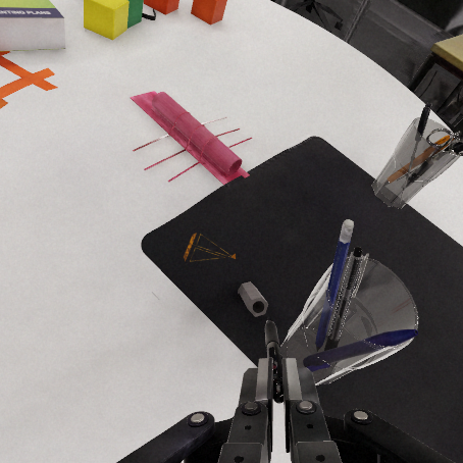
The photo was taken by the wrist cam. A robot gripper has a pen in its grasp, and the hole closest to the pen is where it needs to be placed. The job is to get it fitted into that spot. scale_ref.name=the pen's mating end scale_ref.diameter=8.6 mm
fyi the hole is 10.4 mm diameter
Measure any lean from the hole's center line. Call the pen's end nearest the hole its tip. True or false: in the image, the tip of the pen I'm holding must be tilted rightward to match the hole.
False
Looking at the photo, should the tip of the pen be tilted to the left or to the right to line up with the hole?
To the left.
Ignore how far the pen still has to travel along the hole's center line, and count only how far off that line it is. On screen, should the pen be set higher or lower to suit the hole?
higher
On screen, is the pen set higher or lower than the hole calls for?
lower
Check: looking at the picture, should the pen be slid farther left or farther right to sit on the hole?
Farther left
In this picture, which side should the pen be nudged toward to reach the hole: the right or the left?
It should be nudged toward the left.
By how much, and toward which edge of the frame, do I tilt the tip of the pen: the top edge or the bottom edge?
3.4° toward the top edge
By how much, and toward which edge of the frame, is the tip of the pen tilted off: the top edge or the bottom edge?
3.4° toward the bottom edge
